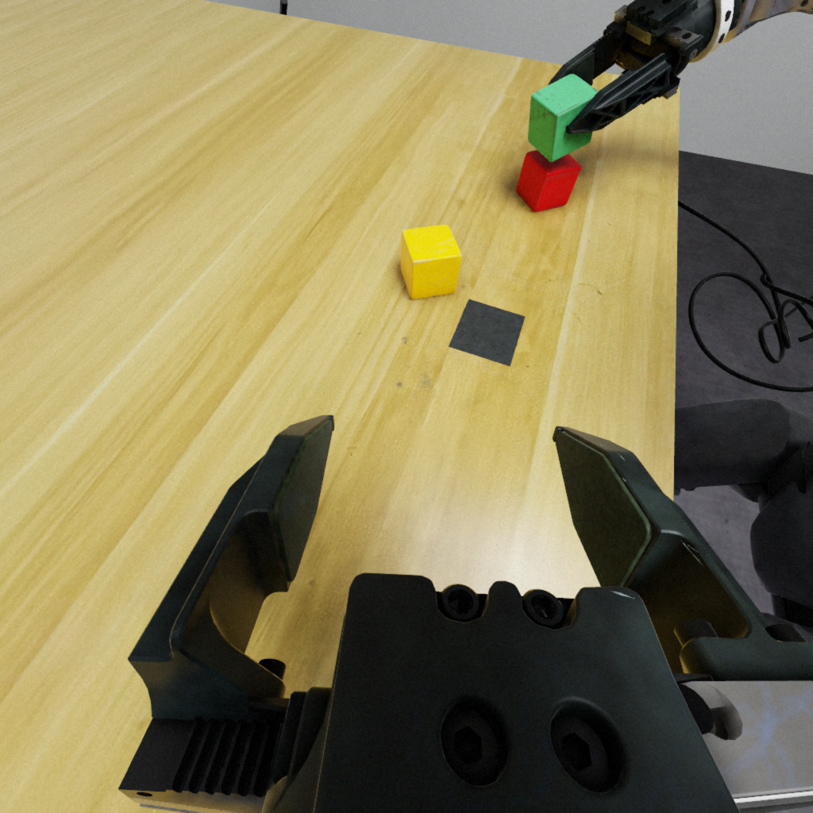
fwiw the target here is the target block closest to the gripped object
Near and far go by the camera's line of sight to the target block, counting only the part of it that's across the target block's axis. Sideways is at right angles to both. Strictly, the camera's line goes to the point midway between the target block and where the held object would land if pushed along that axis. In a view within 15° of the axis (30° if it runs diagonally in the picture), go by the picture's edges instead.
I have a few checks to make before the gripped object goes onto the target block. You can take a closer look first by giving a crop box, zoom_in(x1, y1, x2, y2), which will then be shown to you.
zoom_in(470, 50, 610, 190)
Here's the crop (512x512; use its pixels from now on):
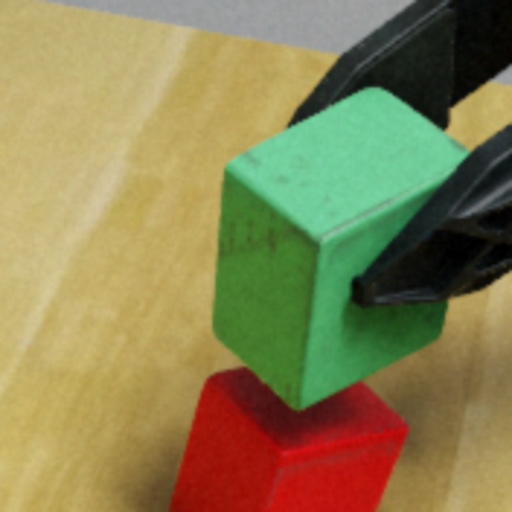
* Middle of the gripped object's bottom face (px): [323, 338]
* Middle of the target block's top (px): [308, 398]
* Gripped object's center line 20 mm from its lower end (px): [335, 253]
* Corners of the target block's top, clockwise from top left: [204, 371], [330, 347], [414, 425], [283, 452]
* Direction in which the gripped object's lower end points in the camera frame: [0.22, 0.38, 0.90]
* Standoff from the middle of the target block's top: 17.0 mm
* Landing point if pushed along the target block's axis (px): [298, 409]
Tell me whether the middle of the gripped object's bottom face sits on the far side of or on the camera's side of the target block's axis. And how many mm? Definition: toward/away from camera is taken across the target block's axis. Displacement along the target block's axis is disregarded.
6.4 mm to the camera's side
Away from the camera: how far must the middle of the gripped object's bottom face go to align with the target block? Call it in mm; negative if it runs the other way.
6.4
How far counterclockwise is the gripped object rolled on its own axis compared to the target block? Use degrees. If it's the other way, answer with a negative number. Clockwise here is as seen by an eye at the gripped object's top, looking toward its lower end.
2
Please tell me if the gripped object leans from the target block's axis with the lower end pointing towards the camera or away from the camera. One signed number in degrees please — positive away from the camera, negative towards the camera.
11
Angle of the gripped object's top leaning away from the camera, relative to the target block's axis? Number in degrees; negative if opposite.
-11
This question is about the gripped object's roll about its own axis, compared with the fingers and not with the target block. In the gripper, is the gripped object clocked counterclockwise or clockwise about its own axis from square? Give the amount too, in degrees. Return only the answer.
1 degree counterclockwise
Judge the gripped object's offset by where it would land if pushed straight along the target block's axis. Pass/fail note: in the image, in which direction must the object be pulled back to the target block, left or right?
Right
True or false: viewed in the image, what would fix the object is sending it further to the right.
True
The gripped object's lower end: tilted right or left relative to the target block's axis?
Right
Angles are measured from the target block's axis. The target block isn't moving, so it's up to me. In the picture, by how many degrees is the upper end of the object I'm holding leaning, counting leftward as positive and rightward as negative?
11°
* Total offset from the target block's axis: 6.6 mm
